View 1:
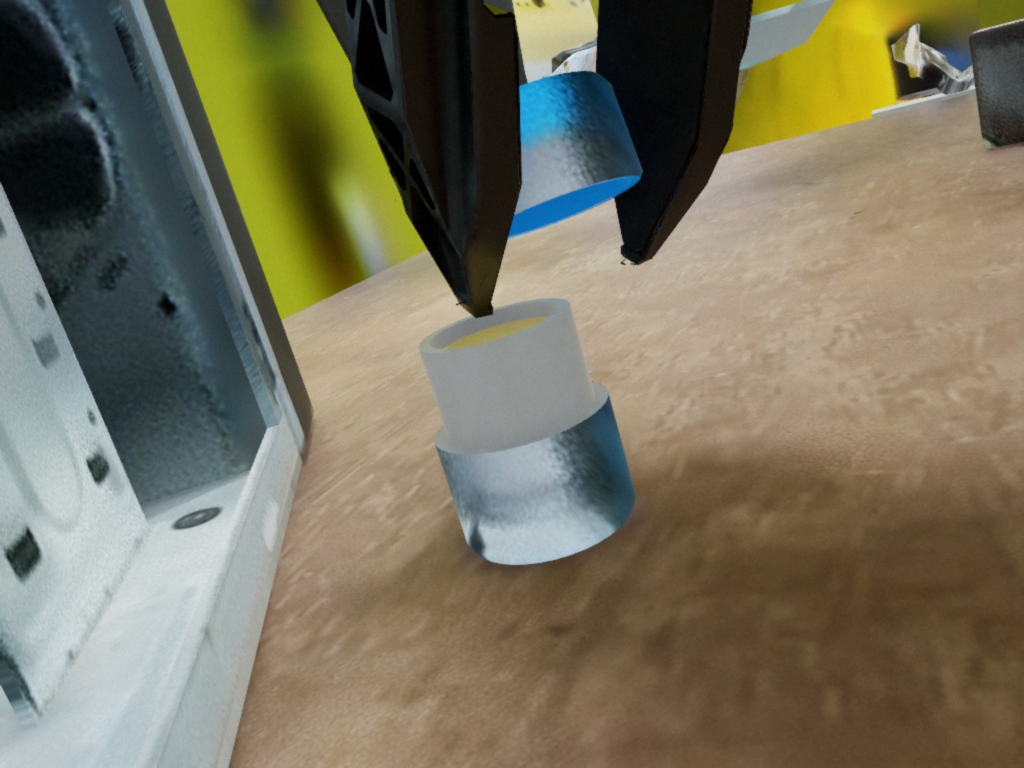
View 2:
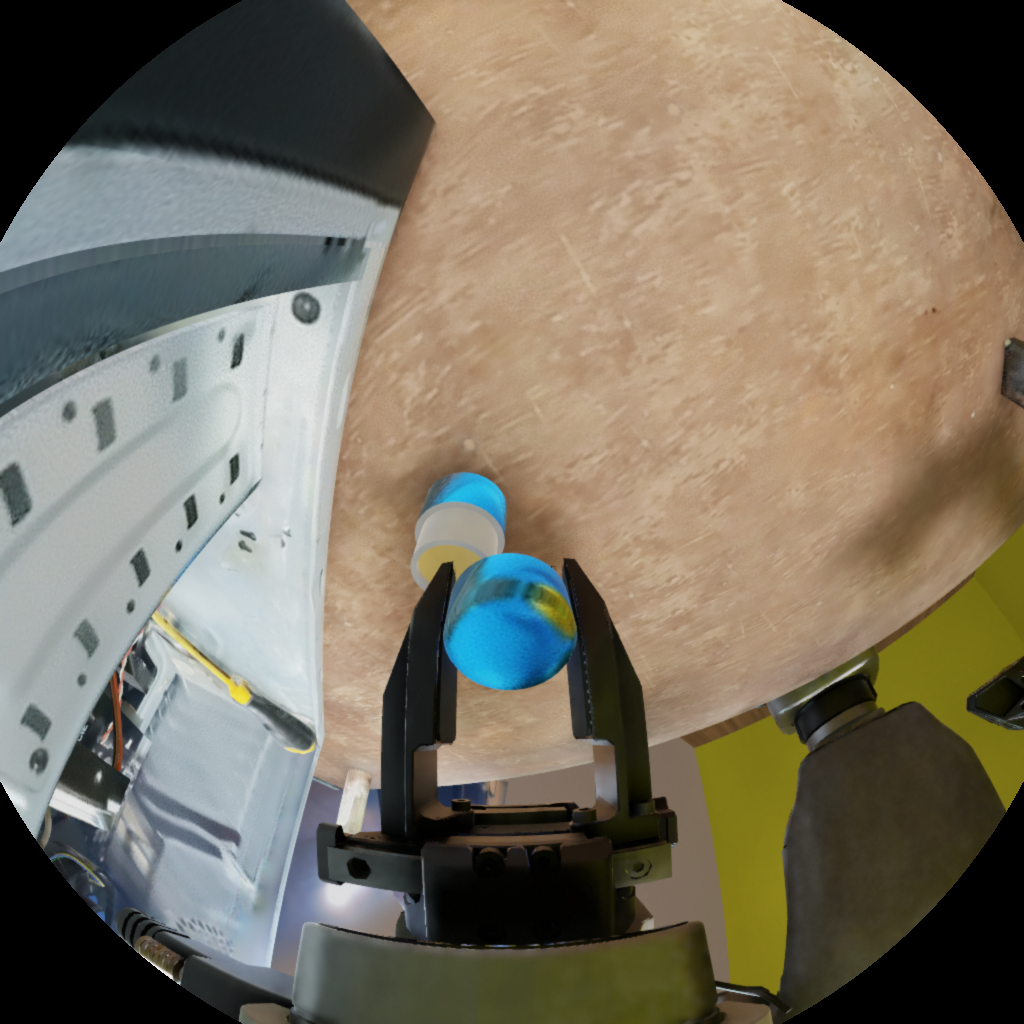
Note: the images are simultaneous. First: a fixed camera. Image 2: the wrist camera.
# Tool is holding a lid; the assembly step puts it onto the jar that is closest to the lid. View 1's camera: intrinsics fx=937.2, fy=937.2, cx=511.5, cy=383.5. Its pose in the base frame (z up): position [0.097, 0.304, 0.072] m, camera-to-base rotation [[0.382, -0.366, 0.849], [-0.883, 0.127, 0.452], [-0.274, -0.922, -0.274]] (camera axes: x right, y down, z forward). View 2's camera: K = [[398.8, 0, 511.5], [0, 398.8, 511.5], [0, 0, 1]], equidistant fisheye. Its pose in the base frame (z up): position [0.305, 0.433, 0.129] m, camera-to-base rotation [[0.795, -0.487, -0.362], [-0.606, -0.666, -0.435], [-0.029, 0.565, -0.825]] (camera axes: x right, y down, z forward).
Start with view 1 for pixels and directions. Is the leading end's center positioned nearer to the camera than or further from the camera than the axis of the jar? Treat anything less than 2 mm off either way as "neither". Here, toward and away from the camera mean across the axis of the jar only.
Further
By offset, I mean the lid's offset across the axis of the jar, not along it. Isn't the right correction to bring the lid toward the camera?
Yes
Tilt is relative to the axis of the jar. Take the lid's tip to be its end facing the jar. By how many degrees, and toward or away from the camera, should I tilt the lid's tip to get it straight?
15 degrees, away from the camera.
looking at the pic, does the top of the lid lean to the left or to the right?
left
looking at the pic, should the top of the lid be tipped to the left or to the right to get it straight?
right
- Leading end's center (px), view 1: (555, 211)
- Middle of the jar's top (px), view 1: (493, 324)
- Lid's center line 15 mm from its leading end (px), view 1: (526, 131)
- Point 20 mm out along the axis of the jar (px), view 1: (460, 210)
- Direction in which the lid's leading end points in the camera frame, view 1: [0.34, 0.94, 0.02]
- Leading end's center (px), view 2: (509, 604)
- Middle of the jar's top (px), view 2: (452, 573)
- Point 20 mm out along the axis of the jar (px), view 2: (442, 621)
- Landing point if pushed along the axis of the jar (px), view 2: (510, 570)
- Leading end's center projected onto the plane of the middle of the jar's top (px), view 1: (576, 288)
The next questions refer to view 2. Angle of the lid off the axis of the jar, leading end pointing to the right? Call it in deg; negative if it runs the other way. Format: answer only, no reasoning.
-1
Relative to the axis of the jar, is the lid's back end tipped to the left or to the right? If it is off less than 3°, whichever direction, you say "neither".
neither
